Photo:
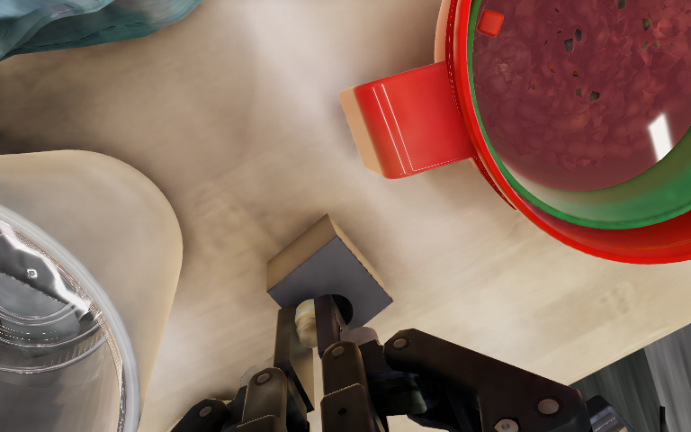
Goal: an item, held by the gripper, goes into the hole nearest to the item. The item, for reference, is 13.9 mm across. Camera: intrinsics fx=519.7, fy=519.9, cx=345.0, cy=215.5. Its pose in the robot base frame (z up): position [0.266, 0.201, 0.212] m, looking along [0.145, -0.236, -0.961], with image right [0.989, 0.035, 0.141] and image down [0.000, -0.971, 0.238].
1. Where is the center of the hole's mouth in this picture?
(333, 312)
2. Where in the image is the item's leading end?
(312, 314)
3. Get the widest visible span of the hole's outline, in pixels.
40 px
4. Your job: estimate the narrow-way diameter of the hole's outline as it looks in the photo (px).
36 px
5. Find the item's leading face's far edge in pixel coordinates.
(316, 329)
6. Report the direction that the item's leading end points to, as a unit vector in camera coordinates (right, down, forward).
[-0.03, -0.22, 0.97]
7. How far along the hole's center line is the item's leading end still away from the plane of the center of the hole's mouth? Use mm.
1.6 mm
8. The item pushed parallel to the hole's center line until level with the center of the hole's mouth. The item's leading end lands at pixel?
(312, 312)
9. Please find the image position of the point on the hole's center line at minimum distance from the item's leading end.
(333, 314)
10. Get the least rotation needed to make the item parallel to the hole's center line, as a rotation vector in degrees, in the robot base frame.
[1, 6, 0]
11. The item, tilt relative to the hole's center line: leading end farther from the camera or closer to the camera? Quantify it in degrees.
Farther, 2.3°
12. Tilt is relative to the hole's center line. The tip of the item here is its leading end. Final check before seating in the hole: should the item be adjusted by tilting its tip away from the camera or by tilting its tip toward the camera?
It should be adjusted by tilting its tip 2.3° toward the camera.
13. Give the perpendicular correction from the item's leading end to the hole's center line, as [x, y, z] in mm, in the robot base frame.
[8.5, -0.5, 0.0]
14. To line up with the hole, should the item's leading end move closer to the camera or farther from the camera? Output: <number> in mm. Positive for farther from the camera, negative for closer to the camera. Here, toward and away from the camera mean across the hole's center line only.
+2.5
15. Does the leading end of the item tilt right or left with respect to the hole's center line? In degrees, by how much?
Right, 5.9°
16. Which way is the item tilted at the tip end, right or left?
Right
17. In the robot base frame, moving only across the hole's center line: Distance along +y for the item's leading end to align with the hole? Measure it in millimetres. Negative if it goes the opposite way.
-0.5
